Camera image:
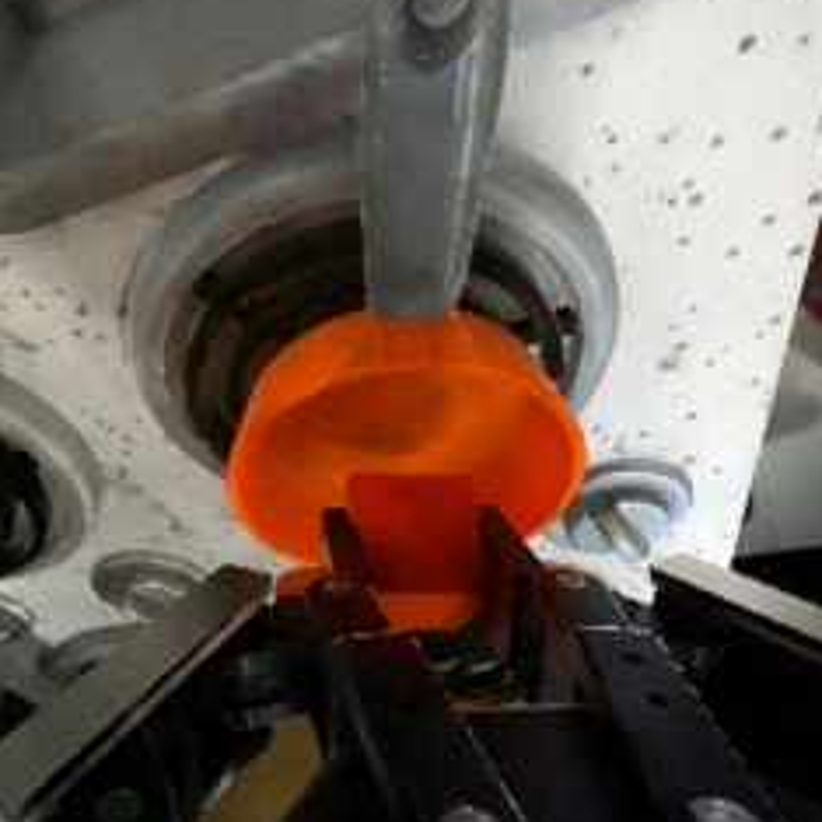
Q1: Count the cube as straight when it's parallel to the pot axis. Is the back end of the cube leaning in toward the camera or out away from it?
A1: away
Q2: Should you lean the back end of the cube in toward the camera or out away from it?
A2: toward
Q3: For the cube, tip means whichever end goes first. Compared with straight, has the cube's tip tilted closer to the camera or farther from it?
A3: Closer to the camera.
